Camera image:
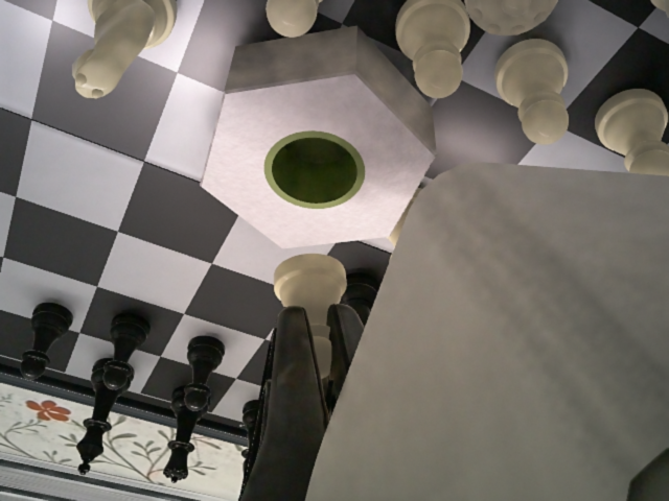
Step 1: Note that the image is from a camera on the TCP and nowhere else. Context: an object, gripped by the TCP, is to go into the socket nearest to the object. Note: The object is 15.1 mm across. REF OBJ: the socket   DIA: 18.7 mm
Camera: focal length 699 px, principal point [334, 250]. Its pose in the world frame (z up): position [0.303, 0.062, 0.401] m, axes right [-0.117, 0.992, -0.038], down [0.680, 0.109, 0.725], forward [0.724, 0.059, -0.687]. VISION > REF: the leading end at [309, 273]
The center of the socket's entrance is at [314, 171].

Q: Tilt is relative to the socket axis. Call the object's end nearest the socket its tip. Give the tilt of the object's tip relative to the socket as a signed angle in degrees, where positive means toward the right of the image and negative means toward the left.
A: -7°

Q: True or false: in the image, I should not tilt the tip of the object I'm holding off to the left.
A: True

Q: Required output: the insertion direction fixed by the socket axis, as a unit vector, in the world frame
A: [0.00, 0.00, -1.00]

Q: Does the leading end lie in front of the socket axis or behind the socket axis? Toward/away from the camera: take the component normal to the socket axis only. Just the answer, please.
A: Behind

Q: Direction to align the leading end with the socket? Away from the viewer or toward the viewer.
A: Toward

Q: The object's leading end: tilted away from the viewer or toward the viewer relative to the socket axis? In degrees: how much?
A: Toward, 6°

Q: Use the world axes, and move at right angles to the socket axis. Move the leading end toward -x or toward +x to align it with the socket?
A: -x

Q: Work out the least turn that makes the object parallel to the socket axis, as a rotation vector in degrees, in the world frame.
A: [7, -6, 0]

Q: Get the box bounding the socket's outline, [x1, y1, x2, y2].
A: [271, 137, 357, 203]

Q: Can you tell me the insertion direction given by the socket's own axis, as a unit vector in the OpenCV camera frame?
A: [0.04, -0.73, 0.69]

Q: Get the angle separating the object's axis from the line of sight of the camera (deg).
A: 55°

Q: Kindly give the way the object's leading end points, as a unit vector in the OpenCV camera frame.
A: [-0.08, -0.80, 0.60]

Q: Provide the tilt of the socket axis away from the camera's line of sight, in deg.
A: 40°

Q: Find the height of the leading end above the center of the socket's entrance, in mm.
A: 20.4 mm

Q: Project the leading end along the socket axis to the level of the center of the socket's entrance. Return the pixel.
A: [315, 207]
